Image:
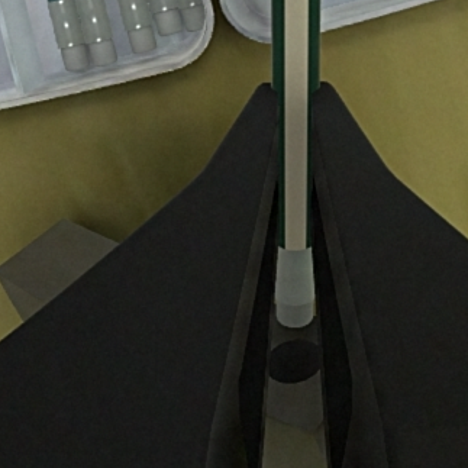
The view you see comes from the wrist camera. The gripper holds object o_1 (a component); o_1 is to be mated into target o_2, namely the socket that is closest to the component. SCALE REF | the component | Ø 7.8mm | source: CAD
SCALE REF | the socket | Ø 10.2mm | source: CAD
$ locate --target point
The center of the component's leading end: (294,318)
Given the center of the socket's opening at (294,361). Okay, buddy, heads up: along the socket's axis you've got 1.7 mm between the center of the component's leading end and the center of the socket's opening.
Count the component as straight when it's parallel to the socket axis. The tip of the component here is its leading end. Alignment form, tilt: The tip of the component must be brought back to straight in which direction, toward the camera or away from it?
The tip must be brought back 4.8° away from the camera.
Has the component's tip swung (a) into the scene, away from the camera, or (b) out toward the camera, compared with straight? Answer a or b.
b
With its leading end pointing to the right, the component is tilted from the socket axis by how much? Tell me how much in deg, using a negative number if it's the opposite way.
-13.4
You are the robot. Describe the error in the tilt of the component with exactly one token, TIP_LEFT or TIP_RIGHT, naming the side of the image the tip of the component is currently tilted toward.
TIP_LEFT
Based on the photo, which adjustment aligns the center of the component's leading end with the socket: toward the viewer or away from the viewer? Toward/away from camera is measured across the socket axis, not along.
Toward
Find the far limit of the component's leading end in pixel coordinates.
(290,307)
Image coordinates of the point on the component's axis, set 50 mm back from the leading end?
(295,68)
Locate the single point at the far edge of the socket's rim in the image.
(287,341)
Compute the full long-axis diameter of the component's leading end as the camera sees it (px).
37 px
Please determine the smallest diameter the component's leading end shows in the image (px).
22 px
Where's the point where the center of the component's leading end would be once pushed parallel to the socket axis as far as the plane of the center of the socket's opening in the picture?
(296,324)
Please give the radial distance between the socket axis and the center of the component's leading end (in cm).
0.90 cm
